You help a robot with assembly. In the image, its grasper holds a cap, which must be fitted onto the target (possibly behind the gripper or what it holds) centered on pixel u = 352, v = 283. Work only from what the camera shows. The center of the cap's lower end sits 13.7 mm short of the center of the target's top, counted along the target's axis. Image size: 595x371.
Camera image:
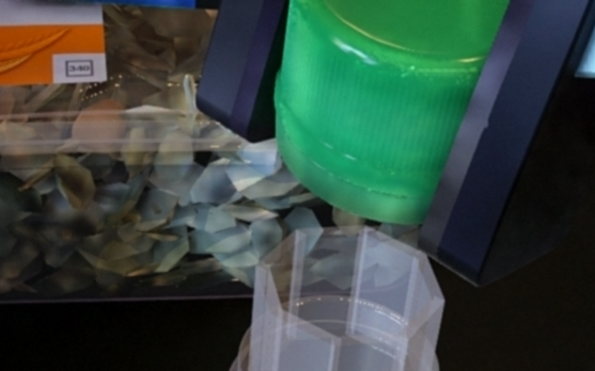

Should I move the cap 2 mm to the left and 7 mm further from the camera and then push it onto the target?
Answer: No. That move goes the wrong way. Swing the cap's back end 5° further from the camera, pivoting on its lower end. Shift the cap 2 mm to the left and 7 mm nearer to the camera. Then guide it straight on.

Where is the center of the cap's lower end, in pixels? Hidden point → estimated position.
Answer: [393, 144]

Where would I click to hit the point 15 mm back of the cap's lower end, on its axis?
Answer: [415, 27]

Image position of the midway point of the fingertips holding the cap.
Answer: [382, 181]

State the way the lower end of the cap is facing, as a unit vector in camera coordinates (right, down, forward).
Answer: [-0.18, 0.63, 0.76]

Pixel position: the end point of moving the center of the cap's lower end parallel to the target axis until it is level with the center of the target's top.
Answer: [378, 244]
